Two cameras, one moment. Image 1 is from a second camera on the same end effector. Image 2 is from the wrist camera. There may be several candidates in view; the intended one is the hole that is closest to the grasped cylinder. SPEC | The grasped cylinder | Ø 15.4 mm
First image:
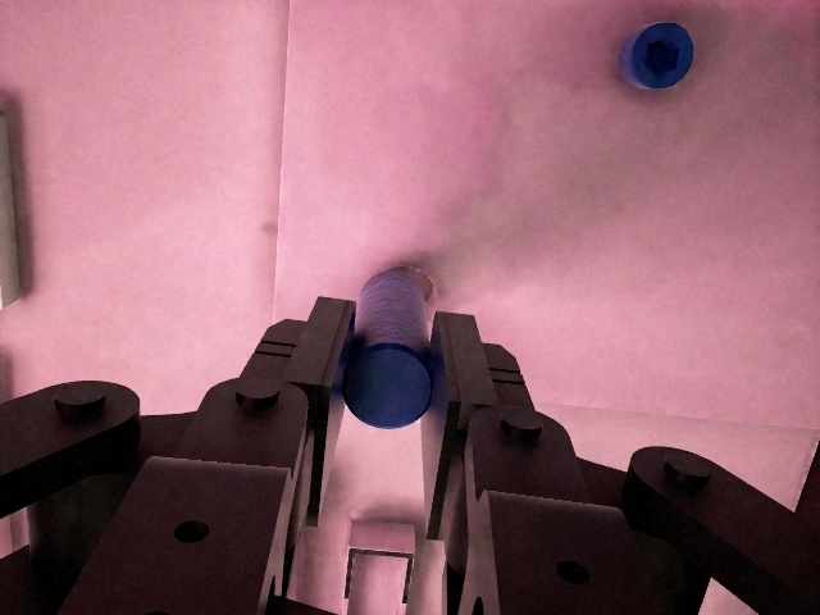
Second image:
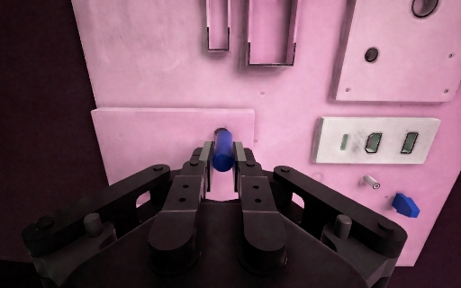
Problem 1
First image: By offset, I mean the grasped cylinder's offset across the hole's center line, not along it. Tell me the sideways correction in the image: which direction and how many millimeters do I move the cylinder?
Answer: Right, 2.7 mm
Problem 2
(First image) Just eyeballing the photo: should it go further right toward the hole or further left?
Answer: It should go further right.
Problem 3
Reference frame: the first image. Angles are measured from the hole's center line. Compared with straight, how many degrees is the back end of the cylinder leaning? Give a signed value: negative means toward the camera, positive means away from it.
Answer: -2°
